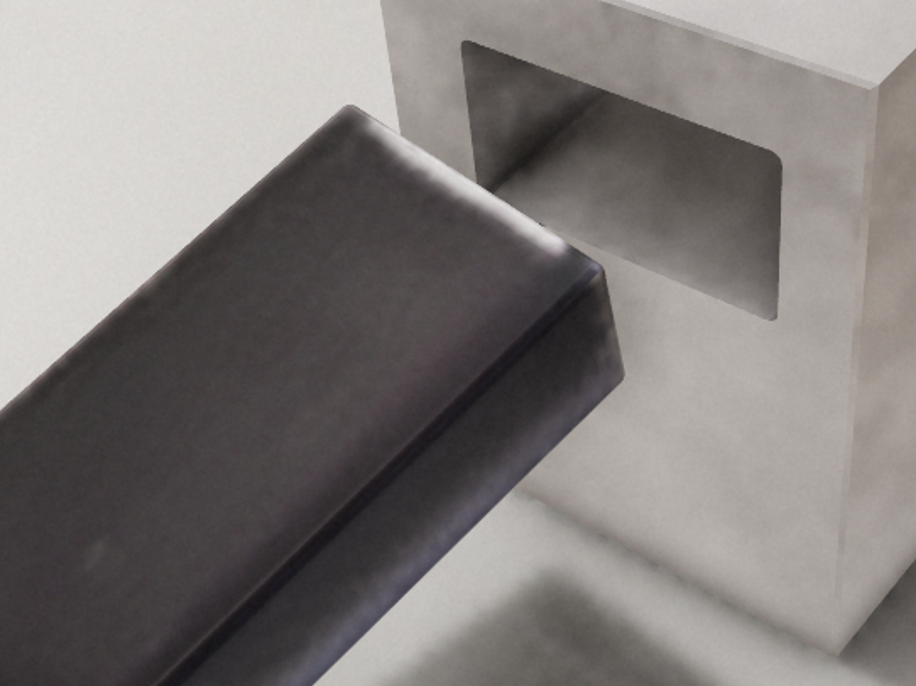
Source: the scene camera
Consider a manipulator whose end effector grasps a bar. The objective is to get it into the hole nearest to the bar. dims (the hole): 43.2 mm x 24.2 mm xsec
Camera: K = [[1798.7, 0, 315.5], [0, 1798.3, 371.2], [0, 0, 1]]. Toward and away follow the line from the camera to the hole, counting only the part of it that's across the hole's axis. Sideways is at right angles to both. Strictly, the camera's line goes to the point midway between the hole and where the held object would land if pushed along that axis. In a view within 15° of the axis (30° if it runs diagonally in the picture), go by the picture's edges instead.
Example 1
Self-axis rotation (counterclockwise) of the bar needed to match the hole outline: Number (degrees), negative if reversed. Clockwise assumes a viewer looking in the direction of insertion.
4
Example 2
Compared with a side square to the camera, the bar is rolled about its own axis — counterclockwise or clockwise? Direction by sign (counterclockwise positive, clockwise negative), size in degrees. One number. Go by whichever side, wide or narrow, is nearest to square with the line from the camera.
34
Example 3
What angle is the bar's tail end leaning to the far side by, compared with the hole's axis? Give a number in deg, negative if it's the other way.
14
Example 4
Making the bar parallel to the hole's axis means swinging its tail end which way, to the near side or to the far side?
Near side
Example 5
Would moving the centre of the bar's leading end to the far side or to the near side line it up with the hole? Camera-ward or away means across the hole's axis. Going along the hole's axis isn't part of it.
Near side
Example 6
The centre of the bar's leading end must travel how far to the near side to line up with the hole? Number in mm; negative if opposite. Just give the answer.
9
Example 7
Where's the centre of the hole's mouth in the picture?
(615, 178)
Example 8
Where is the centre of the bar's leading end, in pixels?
(487, 235)
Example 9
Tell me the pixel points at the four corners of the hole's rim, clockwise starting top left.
(459, 36), (782, 154), (777, 324), (478, 197)
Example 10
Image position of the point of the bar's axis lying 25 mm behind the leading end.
(335, 377)
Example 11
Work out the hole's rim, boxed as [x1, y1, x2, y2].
[459, 36, 782, 324]
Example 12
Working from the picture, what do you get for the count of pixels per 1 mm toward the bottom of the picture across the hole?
8.7
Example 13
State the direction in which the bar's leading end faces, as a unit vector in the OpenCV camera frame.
[0.71, -0.66, 0.23]
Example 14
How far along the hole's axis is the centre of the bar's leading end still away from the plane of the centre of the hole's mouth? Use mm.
12 mm
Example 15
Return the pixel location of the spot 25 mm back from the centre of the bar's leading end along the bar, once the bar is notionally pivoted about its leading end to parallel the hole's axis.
(346, 361)
